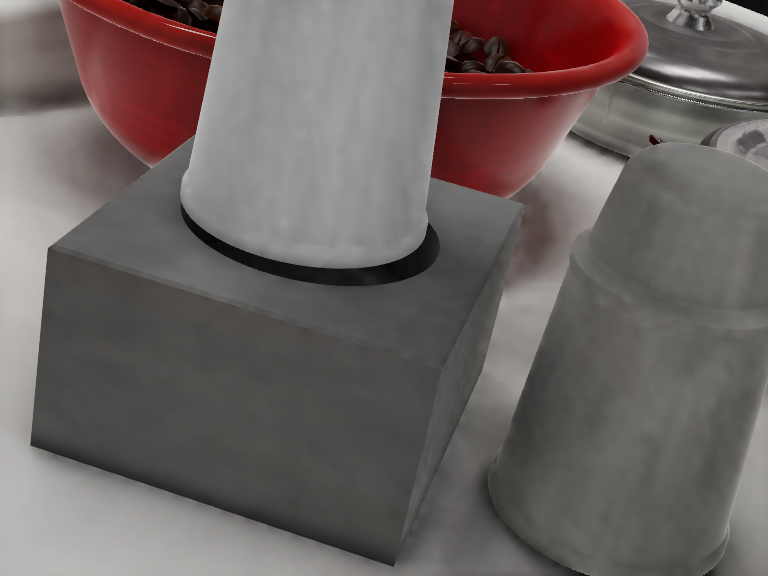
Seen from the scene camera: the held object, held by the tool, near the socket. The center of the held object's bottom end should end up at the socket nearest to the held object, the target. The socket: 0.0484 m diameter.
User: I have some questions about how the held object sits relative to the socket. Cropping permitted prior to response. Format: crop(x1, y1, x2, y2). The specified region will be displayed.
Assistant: crop(80, 0, 550, 470)
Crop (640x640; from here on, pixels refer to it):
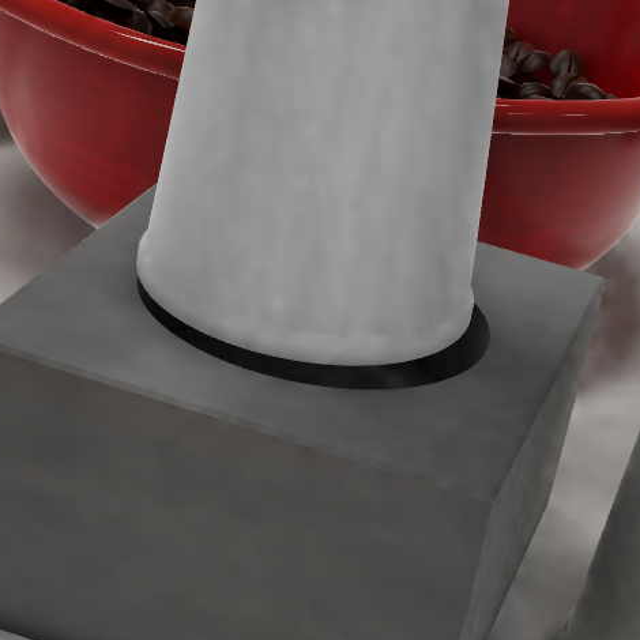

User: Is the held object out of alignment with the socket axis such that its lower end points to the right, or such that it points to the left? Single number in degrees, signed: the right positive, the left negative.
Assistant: 0.4

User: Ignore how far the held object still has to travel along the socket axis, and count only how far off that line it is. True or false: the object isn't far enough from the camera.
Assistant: False

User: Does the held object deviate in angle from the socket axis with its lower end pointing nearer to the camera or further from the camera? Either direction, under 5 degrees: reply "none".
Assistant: none
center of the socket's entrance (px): [315, 302]
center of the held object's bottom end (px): [305, 287]
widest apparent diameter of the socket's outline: 357 px
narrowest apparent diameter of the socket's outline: 150 px
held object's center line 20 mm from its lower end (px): [328, 151]
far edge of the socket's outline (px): [327, 235]
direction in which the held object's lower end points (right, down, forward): [-0.18, 0.87, 0.45]
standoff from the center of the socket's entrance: 0.0009 m
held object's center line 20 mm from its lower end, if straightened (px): [329, 151]
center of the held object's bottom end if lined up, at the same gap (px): [316, 296]
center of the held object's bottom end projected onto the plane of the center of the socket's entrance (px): [303, 293]
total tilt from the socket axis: 0.5 degrees
